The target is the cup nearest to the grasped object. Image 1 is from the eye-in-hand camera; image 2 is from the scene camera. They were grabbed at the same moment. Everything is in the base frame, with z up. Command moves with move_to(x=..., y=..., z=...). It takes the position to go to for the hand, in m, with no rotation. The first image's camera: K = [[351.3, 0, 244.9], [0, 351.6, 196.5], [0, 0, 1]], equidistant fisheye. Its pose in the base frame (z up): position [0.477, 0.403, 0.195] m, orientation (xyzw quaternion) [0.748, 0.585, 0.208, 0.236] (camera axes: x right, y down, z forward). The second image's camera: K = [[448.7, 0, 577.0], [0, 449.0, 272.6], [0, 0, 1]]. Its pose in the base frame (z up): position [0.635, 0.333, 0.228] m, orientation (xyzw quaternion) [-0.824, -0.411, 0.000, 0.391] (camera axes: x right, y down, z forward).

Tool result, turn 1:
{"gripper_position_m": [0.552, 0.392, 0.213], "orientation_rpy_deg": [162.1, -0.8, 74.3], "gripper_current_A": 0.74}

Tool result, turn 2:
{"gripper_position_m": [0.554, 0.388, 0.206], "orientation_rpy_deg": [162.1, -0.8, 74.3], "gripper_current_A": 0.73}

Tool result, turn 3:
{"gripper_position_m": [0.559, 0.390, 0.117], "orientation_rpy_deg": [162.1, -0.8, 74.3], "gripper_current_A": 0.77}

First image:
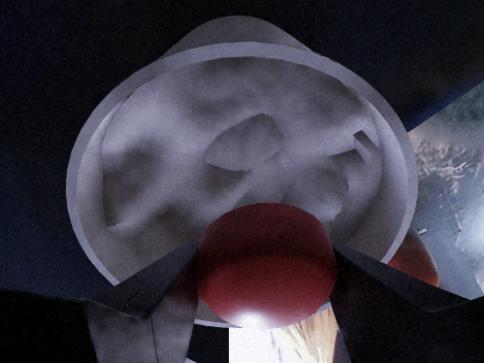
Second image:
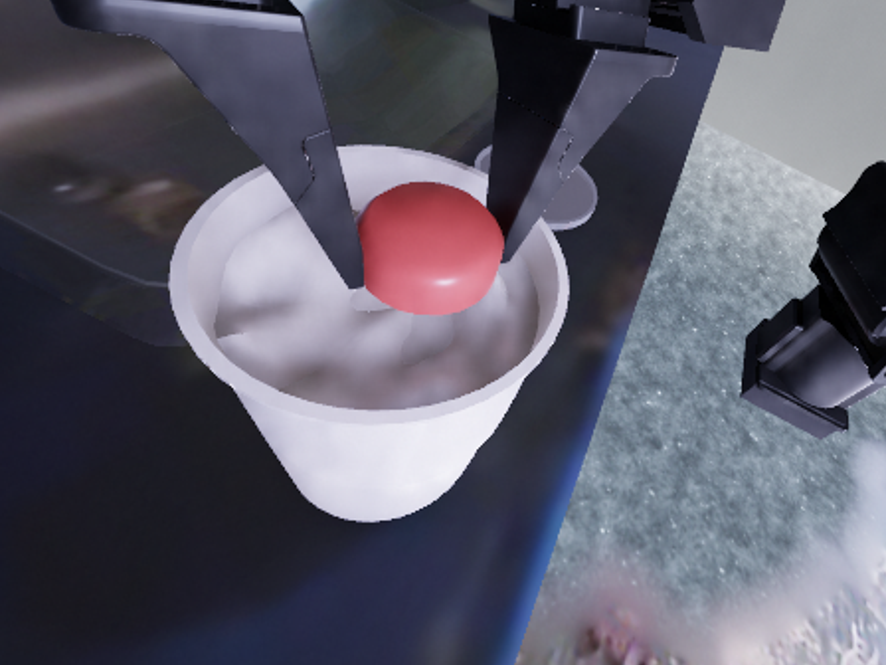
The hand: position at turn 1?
[0.552, 0.392, 0.213]

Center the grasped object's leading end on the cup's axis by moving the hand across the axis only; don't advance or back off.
move_to(x=0.550, y=0.386, z=0.117)

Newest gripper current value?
0.77 A
